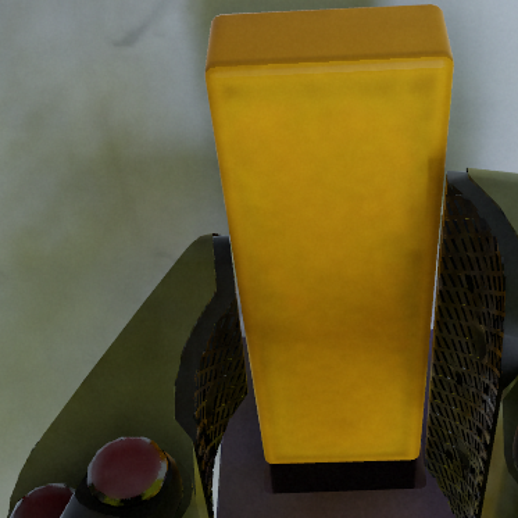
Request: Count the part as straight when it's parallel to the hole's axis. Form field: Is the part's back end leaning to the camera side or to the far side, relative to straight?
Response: The back end leans 3.5° to the camera side.

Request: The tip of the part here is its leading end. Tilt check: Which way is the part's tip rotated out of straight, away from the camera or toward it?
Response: The tip is rotated 3.5° away from the camera.
